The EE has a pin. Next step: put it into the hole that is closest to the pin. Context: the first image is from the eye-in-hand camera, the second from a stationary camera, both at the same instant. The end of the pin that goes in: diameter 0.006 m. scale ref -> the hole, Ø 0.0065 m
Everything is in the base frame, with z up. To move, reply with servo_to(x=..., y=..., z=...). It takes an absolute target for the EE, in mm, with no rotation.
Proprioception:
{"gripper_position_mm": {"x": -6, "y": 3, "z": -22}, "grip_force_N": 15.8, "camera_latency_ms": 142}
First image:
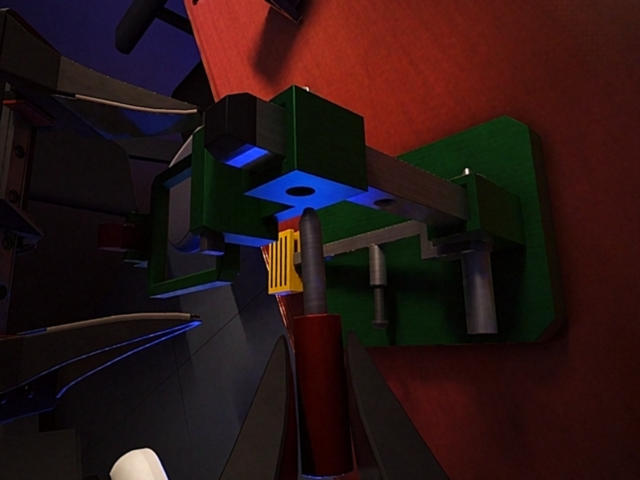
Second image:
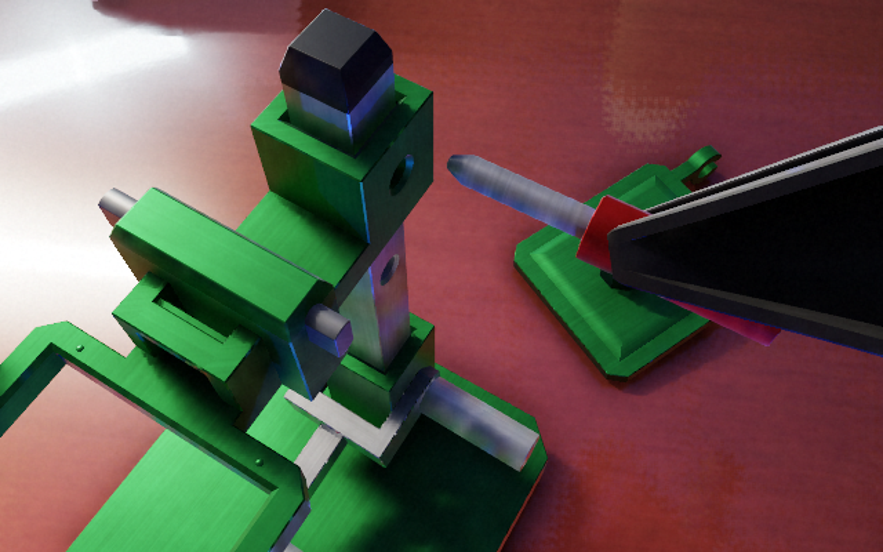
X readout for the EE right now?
-6
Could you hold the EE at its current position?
servo_to(x=-6, y=3, z=-22)
